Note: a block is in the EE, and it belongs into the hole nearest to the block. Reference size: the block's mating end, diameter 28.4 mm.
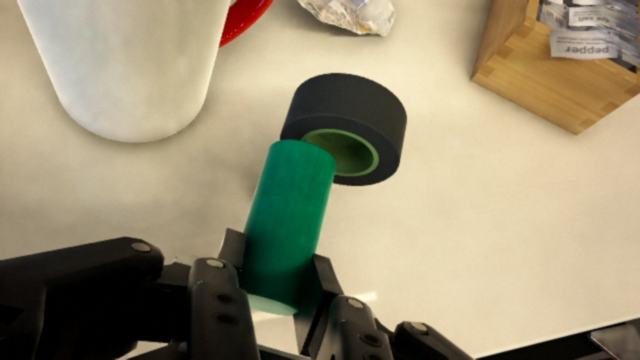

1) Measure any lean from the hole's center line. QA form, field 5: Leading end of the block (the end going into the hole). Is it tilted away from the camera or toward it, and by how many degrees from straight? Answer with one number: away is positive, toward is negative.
-3.6°
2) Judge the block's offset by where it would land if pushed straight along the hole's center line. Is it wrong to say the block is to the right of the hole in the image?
Yes
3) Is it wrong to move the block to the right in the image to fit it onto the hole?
No
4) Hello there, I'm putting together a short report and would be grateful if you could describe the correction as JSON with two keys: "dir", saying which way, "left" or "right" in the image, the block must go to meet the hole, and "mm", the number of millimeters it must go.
{"dir": "right", "mm": 13.7}
